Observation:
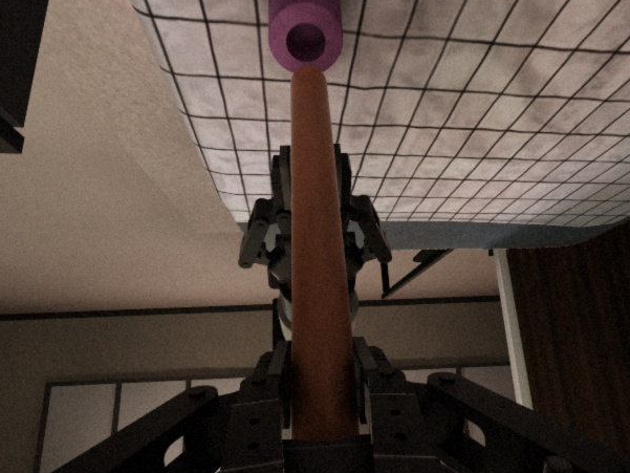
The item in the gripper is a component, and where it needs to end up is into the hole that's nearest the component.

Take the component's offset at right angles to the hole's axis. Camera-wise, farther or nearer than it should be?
Farther
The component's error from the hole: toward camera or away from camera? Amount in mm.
Away from camera, 8.6 mm.
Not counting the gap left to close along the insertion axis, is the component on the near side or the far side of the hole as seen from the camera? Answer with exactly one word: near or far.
far
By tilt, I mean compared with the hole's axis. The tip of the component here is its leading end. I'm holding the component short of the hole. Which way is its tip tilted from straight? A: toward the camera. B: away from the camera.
B
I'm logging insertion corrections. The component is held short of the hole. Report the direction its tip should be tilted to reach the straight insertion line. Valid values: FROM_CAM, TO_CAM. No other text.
TO_CAM
